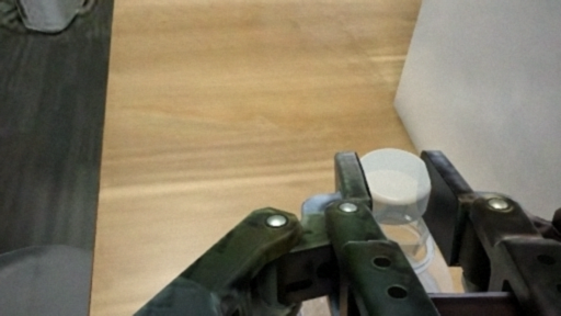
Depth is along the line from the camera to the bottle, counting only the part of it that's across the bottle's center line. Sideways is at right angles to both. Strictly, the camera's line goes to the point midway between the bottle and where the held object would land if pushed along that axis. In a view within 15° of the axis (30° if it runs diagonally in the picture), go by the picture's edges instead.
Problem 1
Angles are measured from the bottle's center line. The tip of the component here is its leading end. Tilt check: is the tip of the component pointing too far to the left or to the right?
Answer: right
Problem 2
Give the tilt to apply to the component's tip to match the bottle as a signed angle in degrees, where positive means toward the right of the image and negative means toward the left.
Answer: -6°
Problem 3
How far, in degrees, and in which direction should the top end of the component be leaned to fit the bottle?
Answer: 6° to the right
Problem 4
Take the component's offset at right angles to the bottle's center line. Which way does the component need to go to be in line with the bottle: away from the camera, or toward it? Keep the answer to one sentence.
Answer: It needs to go away from the camera.
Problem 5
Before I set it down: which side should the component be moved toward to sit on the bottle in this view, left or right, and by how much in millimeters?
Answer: Right, 7.6 millimeters
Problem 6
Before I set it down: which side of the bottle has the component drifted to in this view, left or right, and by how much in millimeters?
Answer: Left, 7.6 millimeters
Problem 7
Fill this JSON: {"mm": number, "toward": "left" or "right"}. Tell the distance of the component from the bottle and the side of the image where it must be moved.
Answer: {"mm": 7.6, "toward": "right"}
